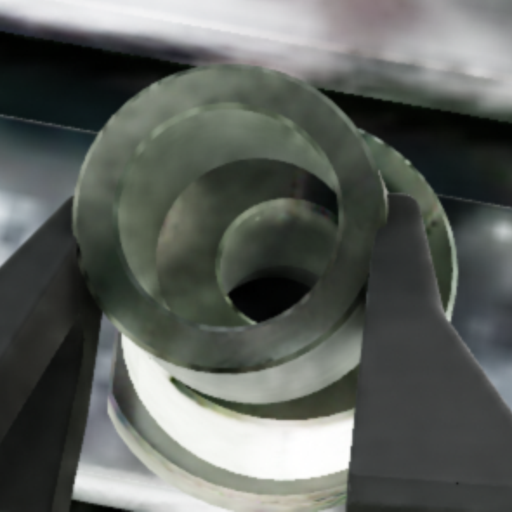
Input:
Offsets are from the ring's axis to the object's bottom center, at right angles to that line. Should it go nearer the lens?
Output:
No

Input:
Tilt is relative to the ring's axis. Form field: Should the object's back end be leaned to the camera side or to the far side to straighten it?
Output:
The back end should be leaned 14.7° to the far side.

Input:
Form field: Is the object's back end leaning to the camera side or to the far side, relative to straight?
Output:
The back end leans 14.7° to the camera side.

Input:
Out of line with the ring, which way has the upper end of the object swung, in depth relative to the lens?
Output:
Toward the lens

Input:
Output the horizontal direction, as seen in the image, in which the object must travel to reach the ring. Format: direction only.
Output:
right

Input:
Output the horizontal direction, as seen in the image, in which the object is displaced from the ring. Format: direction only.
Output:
left

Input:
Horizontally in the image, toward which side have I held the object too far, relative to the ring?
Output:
The left.

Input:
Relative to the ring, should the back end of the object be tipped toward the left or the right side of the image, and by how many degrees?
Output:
Toward the right side, 6.2 degrees

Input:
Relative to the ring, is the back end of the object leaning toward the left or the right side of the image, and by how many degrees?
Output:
Toward the left side, 6.2 degrees

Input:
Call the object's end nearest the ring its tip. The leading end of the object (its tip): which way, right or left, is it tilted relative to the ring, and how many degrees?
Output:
Right, 6.2°
